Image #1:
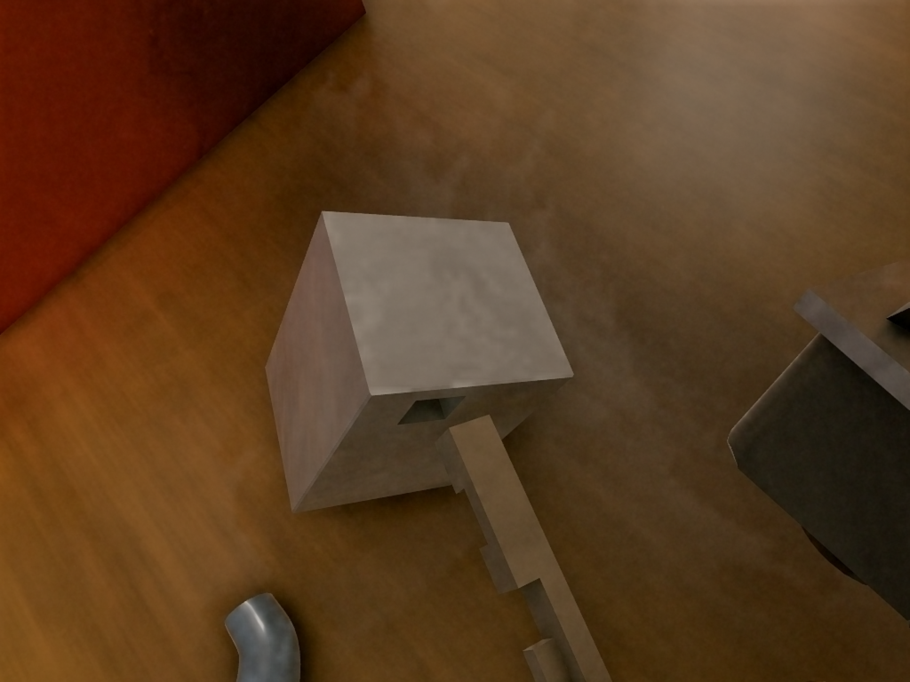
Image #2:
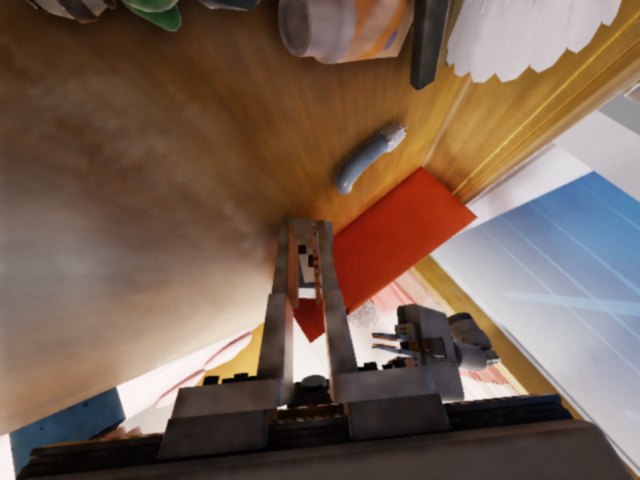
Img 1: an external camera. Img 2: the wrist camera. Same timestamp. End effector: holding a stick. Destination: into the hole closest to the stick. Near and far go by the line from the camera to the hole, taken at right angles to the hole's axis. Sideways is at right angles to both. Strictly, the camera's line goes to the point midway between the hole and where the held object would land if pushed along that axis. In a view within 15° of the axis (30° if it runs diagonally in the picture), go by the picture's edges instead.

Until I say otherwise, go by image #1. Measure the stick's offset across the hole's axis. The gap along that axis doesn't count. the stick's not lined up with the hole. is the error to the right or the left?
to the right
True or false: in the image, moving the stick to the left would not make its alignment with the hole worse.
True
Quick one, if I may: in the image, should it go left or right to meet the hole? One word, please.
left
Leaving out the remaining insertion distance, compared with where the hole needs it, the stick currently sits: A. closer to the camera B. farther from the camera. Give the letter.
B
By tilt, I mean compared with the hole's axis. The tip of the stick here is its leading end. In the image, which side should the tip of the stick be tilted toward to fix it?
Right
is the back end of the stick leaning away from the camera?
yes
